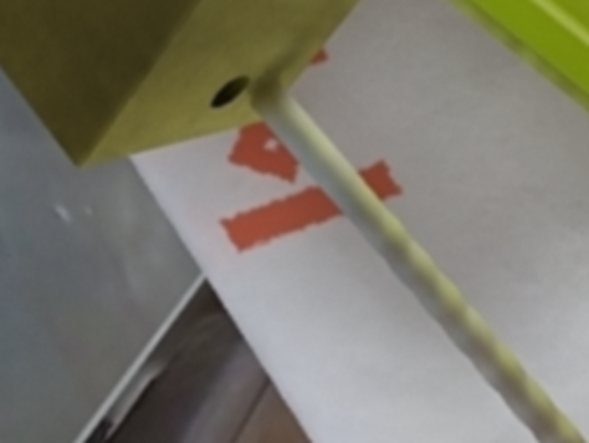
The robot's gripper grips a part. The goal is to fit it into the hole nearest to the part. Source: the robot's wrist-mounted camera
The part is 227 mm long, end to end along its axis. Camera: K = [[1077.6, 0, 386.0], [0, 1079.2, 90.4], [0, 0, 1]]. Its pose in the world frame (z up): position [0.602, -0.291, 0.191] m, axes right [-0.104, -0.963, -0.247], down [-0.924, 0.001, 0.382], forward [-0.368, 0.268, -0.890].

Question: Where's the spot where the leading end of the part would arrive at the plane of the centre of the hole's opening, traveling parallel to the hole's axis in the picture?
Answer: [256, 84]
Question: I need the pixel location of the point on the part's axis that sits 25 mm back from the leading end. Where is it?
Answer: [359, 205]
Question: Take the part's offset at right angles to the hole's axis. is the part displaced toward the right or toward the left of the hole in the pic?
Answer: toward the right
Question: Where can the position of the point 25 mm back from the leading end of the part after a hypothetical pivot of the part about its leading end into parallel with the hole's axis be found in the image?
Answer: [359, 205]
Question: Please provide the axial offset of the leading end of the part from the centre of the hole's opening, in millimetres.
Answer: 1.4
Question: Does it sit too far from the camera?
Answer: Yes.
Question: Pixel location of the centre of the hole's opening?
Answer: [230, 92]
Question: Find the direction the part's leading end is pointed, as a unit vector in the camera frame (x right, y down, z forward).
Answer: [-0.64, -0.72, 0.25]
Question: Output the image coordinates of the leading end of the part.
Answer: [261, 90]
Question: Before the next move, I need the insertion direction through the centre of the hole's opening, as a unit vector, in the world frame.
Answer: [0.64, 0.69, -0.35]
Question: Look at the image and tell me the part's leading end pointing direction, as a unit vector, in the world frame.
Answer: [0.64, 0.69, -0.34]
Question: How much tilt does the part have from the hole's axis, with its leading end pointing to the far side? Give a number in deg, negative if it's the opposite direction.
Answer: 0
